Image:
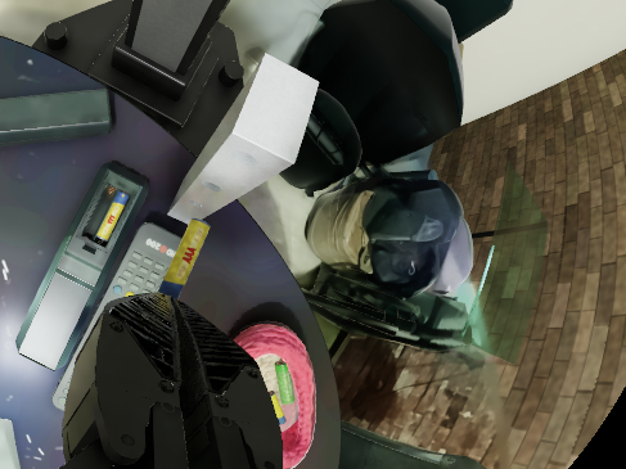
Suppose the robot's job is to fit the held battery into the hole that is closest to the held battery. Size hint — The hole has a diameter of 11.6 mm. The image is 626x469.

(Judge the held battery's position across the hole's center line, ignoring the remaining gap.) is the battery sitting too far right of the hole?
yes
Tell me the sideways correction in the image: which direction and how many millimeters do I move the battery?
Left, 2.1 mm
